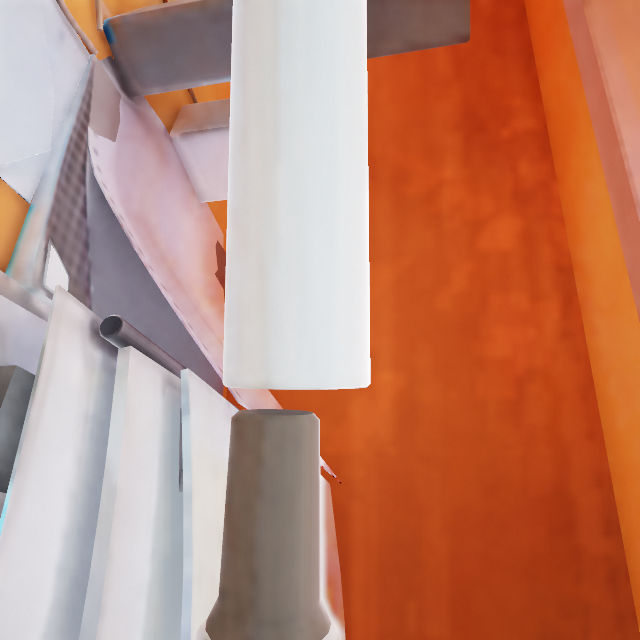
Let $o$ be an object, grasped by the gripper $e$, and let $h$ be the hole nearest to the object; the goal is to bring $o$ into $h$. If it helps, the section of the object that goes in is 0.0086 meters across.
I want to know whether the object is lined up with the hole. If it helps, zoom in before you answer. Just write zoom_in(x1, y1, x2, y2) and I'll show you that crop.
zoom_in(110, 300, 450, 640)
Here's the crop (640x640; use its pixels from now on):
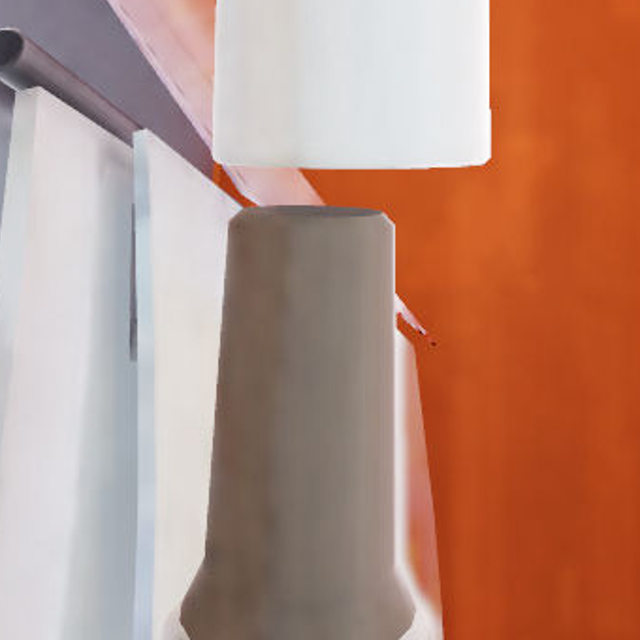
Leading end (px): (312, 210)
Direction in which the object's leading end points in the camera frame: [0.03, -1.00, 0.09]
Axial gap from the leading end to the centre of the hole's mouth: 2 mm
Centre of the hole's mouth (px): (352, 160)
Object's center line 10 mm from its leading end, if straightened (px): (311, 418)
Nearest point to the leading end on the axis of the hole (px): (352, 203)
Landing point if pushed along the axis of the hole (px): (312, 164)
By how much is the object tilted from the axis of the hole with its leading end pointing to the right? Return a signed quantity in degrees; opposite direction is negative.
2
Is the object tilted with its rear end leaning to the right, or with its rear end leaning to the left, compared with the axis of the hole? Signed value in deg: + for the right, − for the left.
-2
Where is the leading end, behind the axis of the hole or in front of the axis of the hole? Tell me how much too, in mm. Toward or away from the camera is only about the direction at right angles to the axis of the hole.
Can't tell exactly from this view: probably between 8 mm in front and 3 mm behind. A closer look or another angle would help.
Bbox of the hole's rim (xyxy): [231, 156, 470, 165]
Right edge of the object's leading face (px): (395, 212)
